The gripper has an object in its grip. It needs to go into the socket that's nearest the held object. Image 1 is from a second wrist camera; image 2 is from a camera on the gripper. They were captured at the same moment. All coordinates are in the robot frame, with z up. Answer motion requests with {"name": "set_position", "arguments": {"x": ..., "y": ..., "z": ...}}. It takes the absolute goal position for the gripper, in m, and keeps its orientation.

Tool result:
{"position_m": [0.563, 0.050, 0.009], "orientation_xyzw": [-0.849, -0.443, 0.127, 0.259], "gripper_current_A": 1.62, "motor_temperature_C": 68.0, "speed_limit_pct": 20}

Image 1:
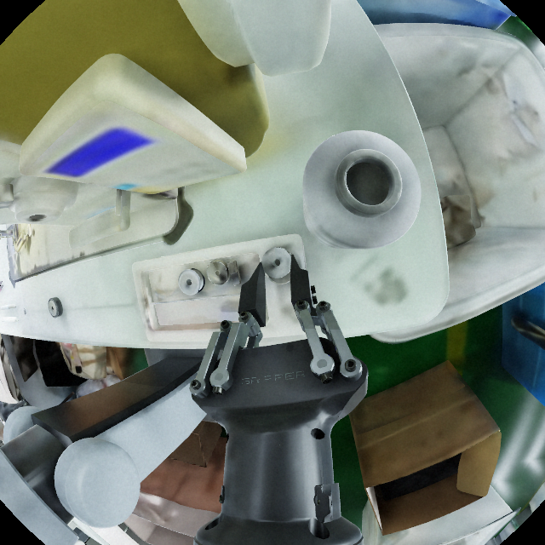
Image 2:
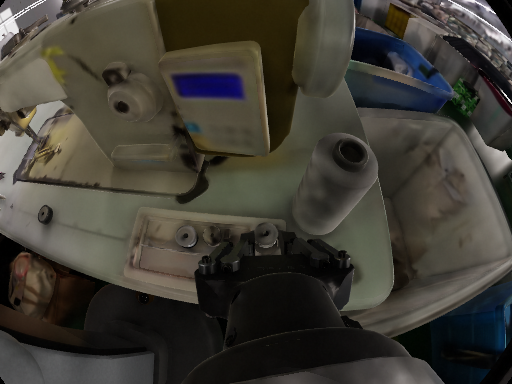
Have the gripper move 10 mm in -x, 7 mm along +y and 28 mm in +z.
{"name": "set_position", "arguments": {"x": 0.553, "y": 0.057, "z": 0.037}}
